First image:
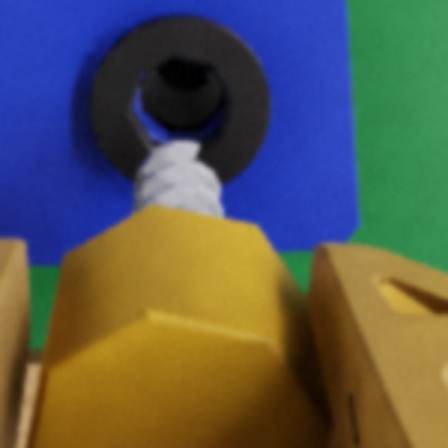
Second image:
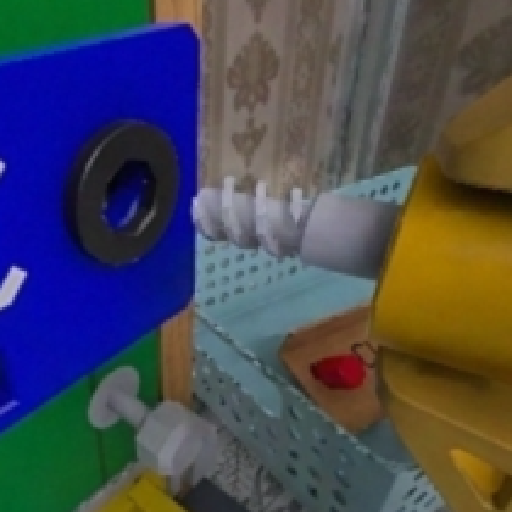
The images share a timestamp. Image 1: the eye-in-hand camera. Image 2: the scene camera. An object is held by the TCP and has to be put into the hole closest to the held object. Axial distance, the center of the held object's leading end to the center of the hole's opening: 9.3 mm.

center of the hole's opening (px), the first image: (180, 107)
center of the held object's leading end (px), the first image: (177, 173)
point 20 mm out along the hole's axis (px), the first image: (180, 150)
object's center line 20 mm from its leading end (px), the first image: (177, 269)
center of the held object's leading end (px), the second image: (200, 205)
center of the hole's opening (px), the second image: (133, 198)
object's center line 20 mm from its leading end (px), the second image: (331, 232)
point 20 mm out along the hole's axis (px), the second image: (235, 232)
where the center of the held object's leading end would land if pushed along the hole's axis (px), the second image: (157, 191)
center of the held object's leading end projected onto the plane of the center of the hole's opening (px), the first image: (177, 151)

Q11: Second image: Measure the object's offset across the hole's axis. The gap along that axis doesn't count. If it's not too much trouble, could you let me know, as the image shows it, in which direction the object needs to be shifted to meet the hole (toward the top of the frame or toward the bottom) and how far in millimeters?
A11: Toward the bottom of the frame, 2.3 mm

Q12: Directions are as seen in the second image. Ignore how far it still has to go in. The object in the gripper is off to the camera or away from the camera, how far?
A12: Away from the camera, 5.5 mm.

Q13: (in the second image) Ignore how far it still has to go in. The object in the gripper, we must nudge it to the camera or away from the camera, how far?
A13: To the camera, 5.5 mm.

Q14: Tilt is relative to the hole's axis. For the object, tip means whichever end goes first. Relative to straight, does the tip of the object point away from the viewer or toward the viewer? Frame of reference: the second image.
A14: toward

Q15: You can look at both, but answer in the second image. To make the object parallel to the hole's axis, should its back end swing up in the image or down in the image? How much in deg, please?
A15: 5 degrees down

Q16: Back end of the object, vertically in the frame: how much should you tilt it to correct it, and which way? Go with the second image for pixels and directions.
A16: 5°, down

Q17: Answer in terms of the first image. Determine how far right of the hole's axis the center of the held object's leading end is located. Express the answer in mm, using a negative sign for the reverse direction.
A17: -0.4

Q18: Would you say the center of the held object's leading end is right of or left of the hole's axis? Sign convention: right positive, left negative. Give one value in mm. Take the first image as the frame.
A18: -0.4
